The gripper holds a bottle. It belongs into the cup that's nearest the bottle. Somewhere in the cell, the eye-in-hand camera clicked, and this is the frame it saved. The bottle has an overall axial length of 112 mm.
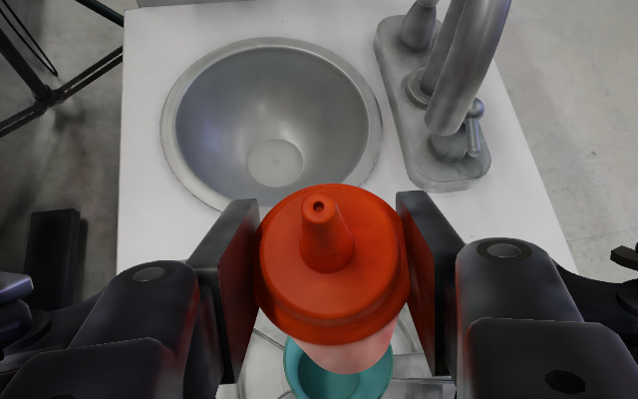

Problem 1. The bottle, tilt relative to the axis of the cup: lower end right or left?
right
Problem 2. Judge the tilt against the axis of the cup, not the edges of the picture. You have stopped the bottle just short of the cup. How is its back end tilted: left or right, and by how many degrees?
Left, 8°
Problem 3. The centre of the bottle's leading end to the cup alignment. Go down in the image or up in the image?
down
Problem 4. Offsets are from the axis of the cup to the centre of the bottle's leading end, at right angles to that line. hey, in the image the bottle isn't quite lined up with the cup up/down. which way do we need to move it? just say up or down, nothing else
down
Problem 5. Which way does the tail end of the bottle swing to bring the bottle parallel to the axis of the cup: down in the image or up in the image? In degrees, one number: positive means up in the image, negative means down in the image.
1
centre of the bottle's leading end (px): [345, 324]
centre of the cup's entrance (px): [338, 357]
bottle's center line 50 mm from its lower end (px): [338, 295]
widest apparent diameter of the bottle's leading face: 96 px
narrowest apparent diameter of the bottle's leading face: 93 px
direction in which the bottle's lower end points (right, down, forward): [0.09, 0.41, 0.91]
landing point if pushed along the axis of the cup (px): [336, 340]
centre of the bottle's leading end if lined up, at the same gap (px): [347, 344]
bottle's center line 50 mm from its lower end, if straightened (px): [364, 291]
